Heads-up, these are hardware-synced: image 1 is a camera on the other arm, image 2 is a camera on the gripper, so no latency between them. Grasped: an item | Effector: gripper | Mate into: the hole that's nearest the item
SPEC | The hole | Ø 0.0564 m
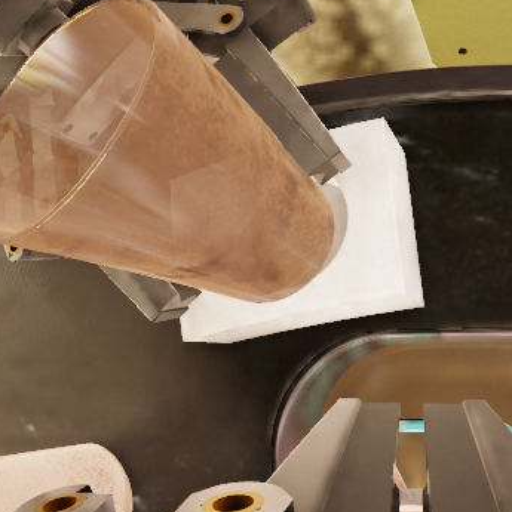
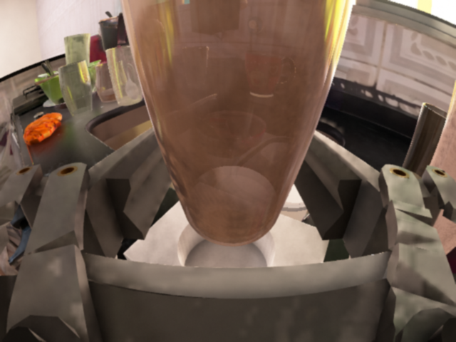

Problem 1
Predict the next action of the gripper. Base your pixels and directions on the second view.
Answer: Tilt the item's tail end 9 degrees away from the camera, pivoting on its leading end. Shift the item 2.3 mm left and 12.9 mm towards the camera. Then push it straight in.
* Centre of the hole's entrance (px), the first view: (283, 225)
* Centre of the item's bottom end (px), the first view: (275, 240)
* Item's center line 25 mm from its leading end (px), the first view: (240, 218)
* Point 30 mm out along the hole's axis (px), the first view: (251, 207)
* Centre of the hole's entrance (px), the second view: (226, 245)
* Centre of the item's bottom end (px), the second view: (231, 205)
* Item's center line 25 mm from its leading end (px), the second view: (232, 173)
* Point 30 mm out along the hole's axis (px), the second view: (227, 209)
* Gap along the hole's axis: 20.0 mm
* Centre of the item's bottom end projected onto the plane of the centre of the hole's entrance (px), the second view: (230, 228)
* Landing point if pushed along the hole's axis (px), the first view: (295, 250)
